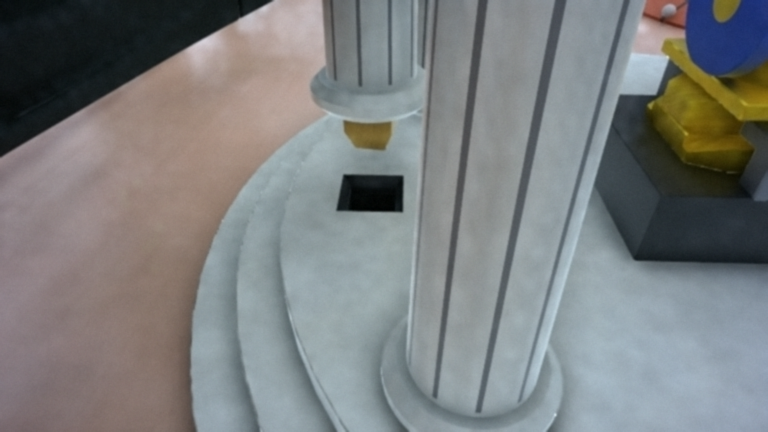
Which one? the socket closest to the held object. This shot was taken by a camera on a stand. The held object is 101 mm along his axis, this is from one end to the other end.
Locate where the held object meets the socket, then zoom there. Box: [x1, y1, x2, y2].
[160, 0, 470, 310]
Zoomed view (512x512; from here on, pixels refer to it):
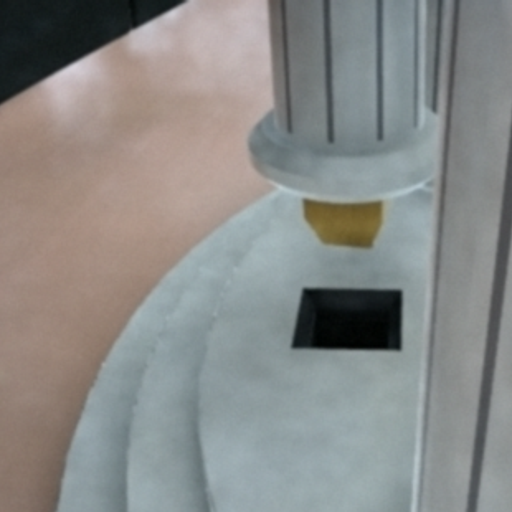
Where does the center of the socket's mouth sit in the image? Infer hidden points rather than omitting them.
[349, 317]
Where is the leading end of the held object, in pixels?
[351, 235]
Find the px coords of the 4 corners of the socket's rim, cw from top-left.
[305, 289], [399, 290], [398, 348], [294, 346]
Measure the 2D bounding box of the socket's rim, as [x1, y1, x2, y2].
[294, 289, 399, 348]
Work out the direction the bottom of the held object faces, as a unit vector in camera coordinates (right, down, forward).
[0.01, 0.79, 0.61]
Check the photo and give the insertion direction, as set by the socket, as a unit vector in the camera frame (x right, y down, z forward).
[0.01, 0.79, 0.62]
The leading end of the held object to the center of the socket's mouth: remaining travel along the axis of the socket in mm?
9.8 mm
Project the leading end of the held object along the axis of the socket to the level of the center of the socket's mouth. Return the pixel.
[353, 292]
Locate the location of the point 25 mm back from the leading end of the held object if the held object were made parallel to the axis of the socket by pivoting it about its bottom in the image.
[347, 59]
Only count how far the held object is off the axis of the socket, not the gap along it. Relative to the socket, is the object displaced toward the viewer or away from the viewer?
Away from the viewer
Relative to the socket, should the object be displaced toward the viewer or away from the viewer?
Toward the viewer
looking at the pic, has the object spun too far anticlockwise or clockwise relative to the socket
clockwise
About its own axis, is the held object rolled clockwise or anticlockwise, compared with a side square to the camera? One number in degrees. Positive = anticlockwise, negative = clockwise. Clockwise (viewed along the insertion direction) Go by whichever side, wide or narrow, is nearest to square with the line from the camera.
-13
